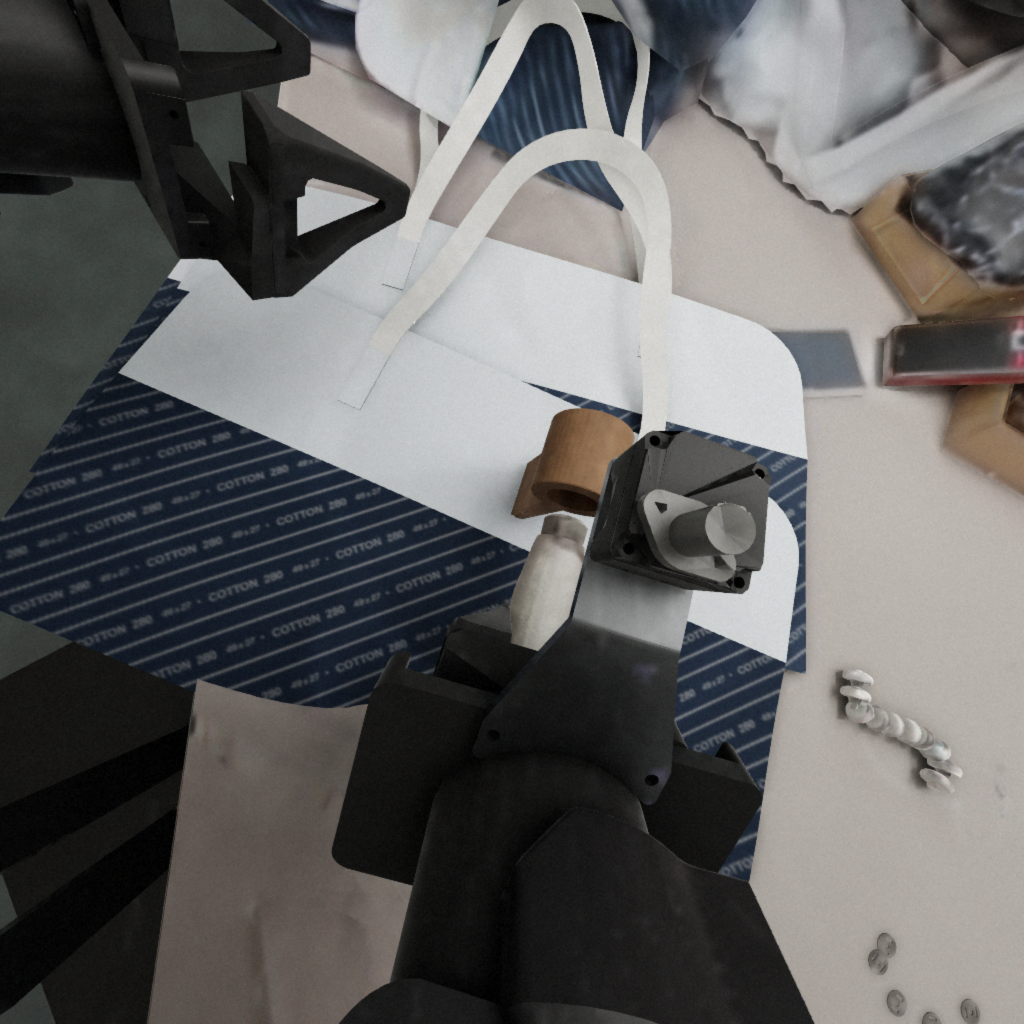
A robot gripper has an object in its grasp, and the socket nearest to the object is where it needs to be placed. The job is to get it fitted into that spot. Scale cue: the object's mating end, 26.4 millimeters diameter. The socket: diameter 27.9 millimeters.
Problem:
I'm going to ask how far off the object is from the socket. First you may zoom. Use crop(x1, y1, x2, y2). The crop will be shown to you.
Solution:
crop(500, 480, 720, 700)
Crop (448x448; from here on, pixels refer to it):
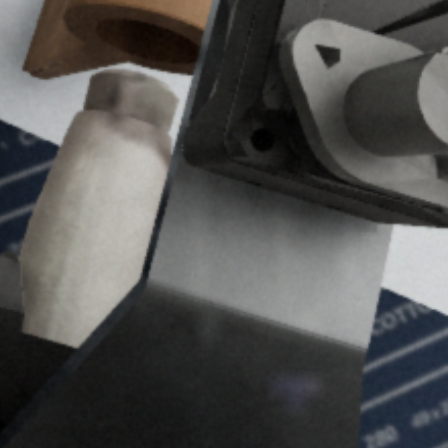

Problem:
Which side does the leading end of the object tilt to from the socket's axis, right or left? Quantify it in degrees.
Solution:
Left, 1°
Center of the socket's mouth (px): (147, 42)
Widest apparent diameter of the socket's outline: 112 px
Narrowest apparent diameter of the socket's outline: 35 px
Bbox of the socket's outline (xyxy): [94, 18, 202, 63]
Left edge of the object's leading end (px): (94, 71)
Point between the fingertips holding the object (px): (64, 292)
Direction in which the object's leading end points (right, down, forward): [0.29, -0.92, 0.27]
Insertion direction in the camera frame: [0.30, -0.92, 0.24]
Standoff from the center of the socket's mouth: 10.2 mm
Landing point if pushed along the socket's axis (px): (146, 45)
